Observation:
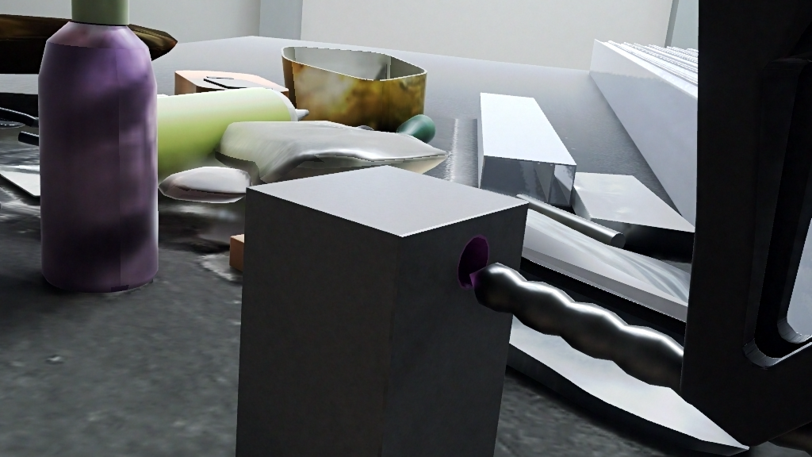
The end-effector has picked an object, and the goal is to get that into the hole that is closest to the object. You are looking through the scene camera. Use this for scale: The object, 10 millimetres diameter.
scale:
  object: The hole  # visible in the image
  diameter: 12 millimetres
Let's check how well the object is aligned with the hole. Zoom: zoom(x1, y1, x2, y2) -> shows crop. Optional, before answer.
zoom(390, 150, 600, 360)
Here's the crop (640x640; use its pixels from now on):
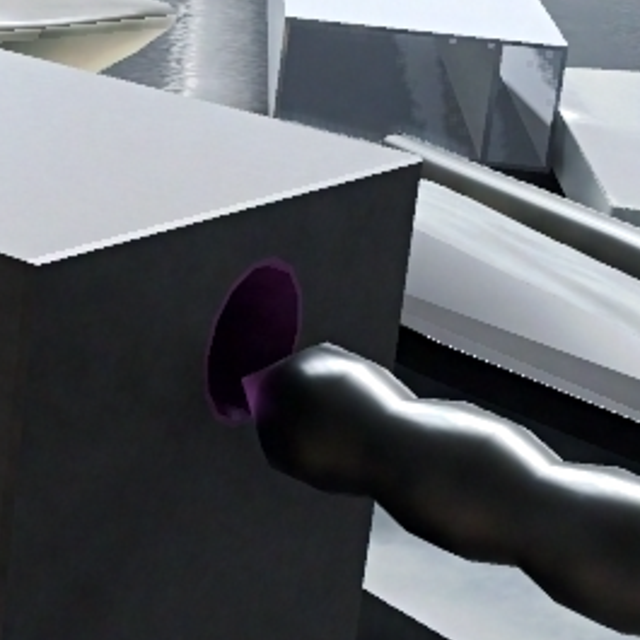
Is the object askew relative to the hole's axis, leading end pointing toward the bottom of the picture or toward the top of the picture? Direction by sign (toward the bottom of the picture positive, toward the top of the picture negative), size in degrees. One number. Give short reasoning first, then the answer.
Leading end at (241, 378)
30 mm back along its center line: (594, 538)
If it were straight, that would be at (617, 503)
The difference has a component of 40.1 px toward the bottom of the picture
At about 15.25 px/mm, that's 40.1 / 15.25 = 2.6 mm
Its tail end leans asin(2.6 / 30) = 5° that way, so its leading end points toward the top of the picture
Answer: -5
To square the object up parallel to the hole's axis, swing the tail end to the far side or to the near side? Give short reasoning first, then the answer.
If it were straight, the object would be seen about 60° from end-on
It's seen about 57° from end-on
Its tail end leans 60 - 57 = 3° to the near side, so its leading end points to the far side
Answer: far side
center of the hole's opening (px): (254, 342)
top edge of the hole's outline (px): (279, 264)
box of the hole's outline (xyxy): [208, 264, 298, 420]
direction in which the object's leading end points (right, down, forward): [-0.72, -0.31, 0.62]
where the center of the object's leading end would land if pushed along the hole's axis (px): (236, 377)
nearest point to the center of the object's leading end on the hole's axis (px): (259, 343)
